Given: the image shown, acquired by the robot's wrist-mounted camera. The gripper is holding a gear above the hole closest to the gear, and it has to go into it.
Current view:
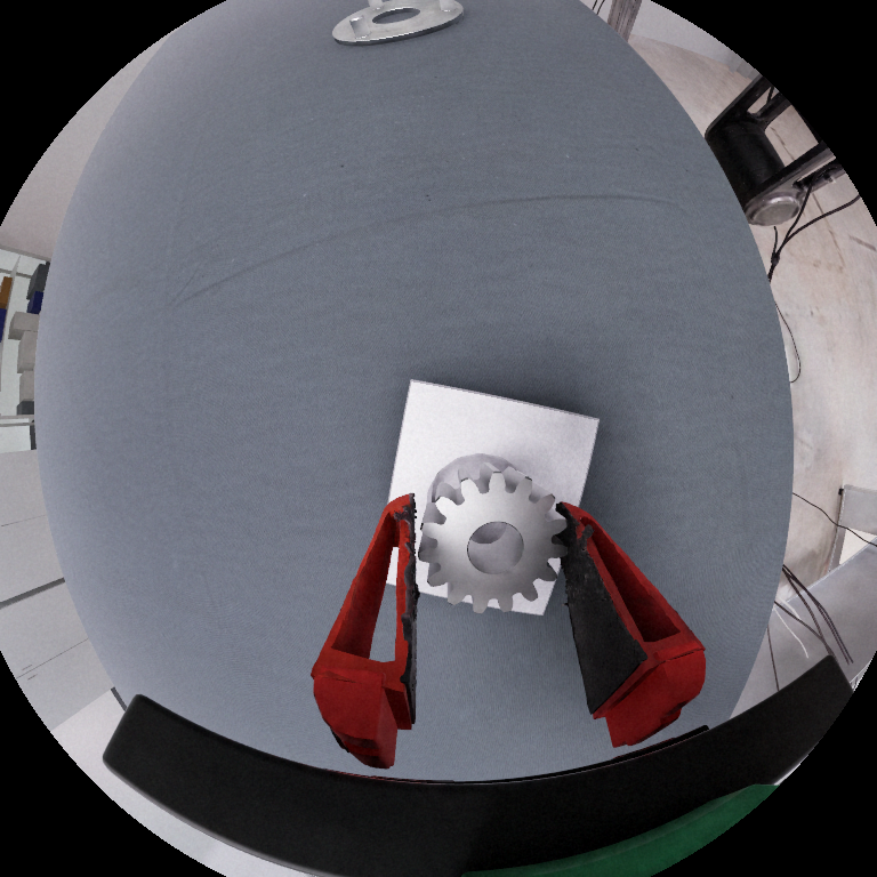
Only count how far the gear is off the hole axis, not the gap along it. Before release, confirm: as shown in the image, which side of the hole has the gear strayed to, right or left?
Right
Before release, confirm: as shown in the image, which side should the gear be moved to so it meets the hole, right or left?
Left
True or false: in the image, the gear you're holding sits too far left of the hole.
False
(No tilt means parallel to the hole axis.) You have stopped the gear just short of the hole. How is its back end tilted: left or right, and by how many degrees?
Right, 6°
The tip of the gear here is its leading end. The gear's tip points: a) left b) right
a
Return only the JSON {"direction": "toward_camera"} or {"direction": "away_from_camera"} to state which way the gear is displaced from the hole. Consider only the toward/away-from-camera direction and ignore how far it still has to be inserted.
{"direction": "toward_camera"}
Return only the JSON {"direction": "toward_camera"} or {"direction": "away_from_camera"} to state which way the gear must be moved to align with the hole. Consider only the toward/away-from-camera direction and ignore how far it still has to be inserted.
{"direction": "away_from_camera"}
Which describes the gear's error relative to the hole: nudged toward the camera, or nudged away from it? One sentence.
It's nudged toward the camera.
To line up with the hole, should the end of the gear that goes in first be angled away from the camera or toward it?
toward
